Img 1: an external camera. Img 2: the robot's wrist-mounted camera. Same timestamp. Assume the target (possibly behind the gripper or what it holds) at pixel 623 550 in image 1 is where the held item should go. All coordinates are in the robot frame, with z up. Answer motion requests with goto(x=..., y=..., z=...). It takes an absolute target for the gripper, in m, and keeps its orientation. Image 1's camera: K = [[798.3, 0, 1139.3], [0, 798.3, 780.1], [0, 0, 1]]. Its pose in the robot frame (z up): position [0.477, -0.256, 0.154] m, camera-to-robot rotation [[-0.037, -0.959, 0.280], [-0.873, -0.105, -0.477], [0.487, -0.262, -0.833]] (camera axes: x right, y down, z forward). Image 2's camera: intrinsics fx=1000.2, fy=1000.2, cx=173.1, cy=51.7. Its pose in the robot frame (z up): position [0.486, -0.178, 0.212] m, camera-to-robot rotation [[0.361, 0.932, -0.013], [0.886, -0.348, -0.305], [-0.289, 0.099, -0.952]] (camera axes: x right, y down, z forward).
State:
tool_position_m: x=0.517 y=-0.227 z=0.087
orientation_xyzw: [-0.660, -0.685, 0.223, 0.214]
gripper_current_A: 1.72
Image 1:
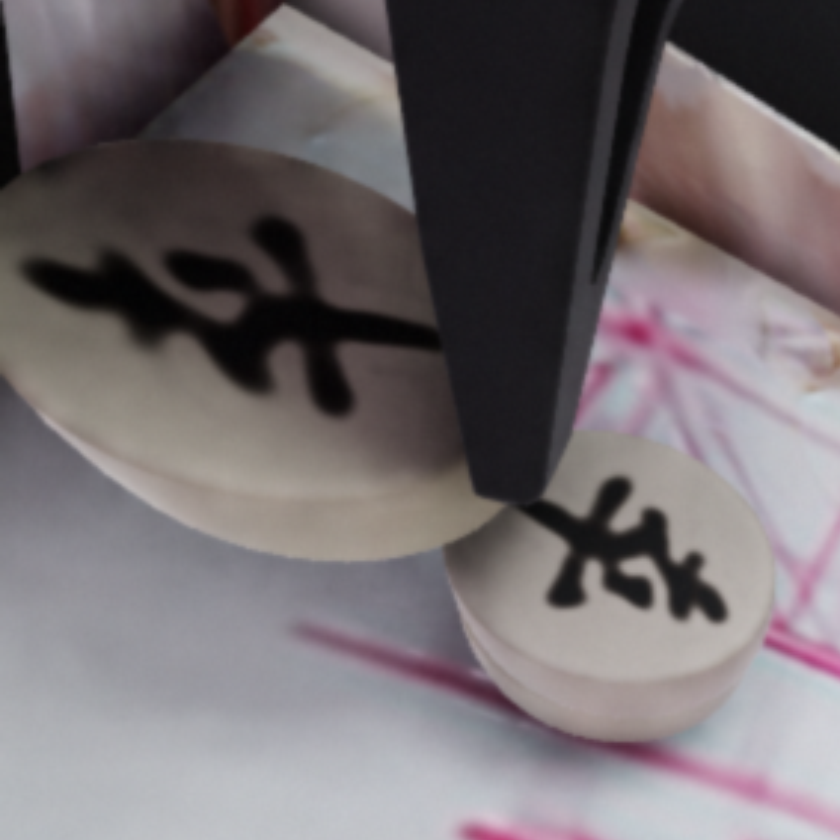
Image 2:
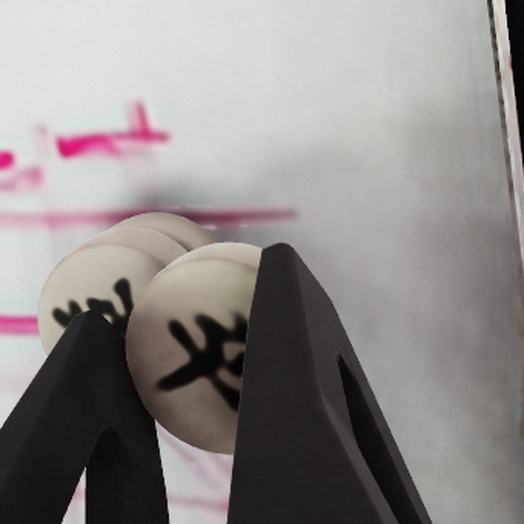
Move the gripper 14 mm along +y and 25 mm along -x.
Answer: goto(x=0.492, y=-0.213, z=0.087)
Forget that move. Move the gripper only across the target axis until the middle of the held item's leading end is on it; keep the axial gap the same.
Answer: goto(x=0.512, y=-0.247, z=0.087)
